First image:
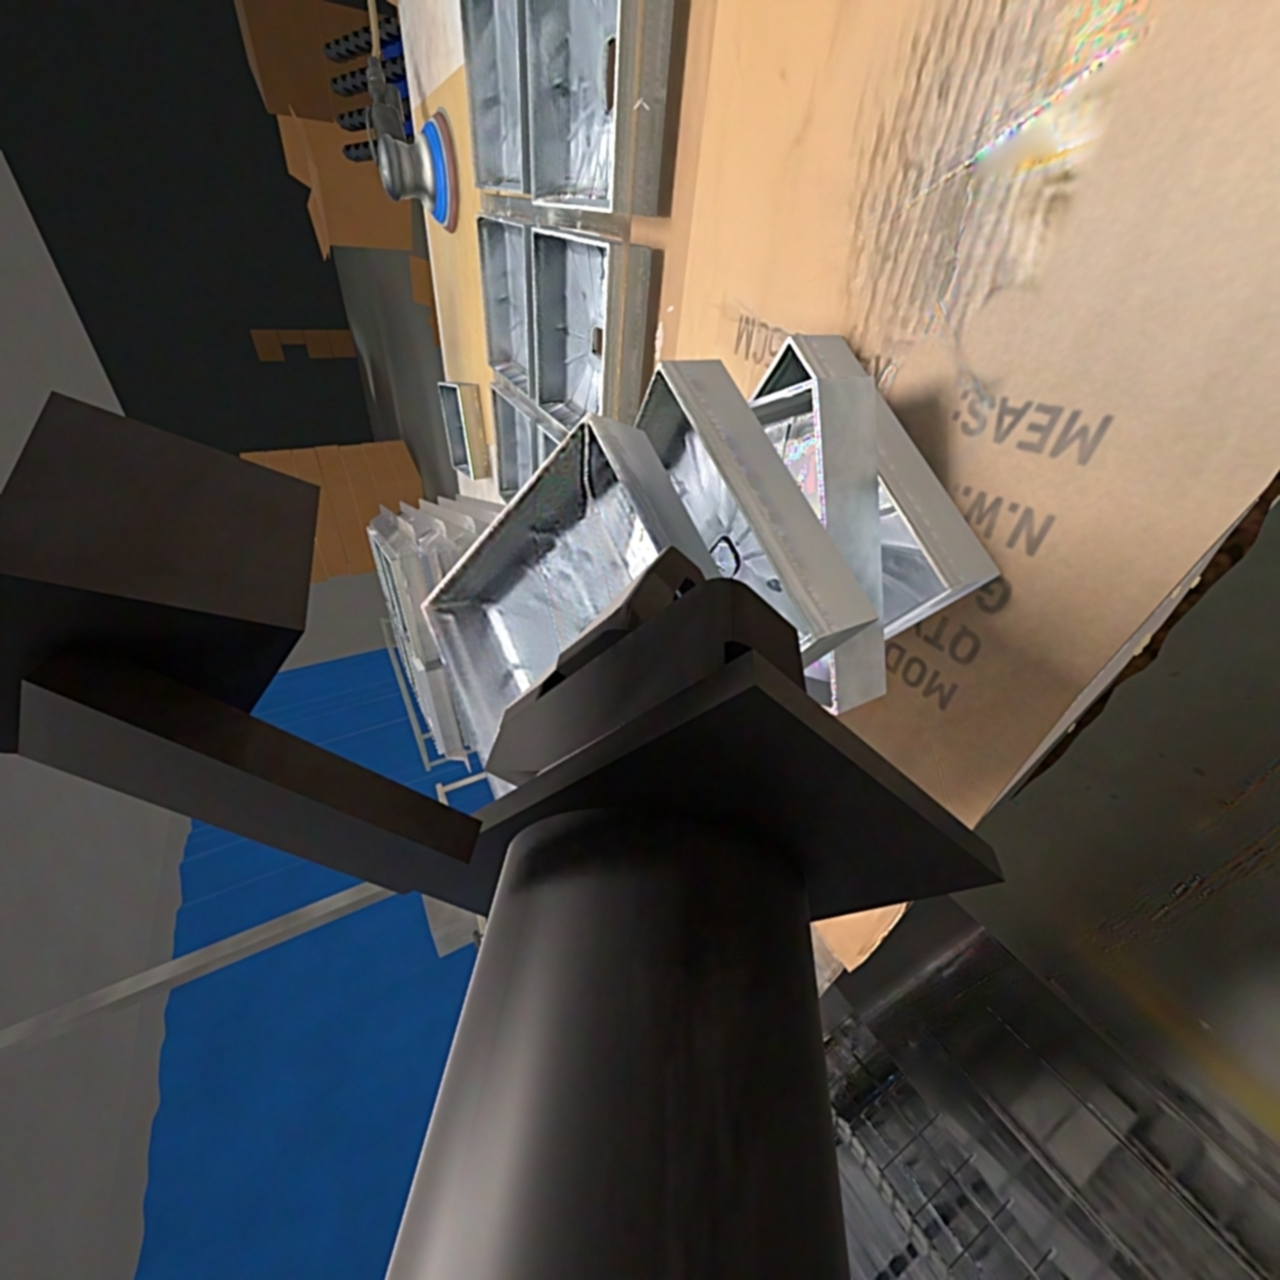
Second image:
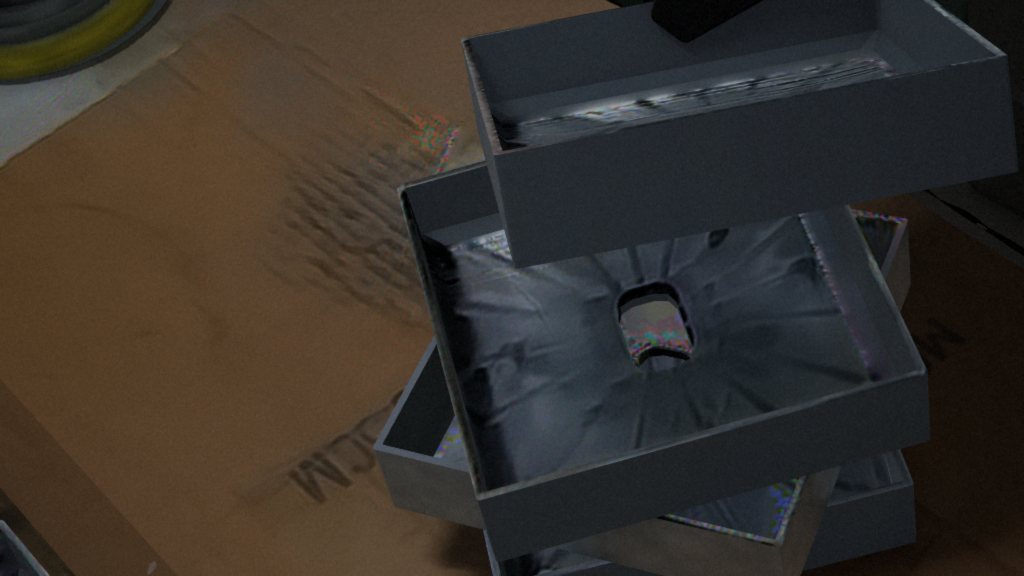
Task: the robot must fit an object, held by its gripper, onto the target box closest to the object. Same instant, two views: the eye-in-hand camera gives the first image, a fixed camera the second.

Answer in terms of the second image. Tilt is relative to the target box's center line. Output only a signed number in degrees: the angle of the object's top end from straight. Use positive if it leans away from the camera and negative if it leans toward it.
27

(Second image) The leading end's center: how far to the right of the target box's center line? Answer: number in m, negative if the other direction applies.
0.028

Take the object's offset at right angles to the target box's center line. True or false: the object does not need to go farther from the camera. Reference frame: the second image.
True

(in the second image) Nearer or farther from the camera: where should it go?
nearer

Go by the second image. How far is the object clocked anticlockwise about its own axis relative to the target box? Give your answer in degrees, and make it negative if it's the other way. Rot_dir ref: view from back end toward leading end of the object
-2
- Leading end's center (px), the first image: x=606, y=656
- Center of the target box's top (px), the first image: x=669, y=578
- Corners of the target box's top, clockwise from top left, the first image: x=659, y=358, x=819, y=639, x=676, y=743, x=588, y=545
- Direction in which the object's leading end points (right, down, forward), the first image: [0.61, -0.08, 0.79]
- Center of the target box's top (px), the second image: x=644, y=273
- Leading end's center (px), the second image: x=721, y=152
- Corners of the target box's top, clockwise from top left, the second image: x=394, y=184, x=789, y=75, x=930, y=374, x=475, y=502
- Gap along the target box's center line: 0.044 m
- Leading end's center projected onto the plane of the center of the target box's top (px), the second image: x=735, y=256
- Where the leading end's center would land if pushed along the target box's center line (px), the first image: x=691, y=632

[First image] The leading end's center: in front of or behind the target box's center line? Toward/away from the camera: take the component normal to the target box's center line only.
In front

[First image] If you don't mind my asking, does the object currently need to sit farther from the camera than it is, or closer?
farther
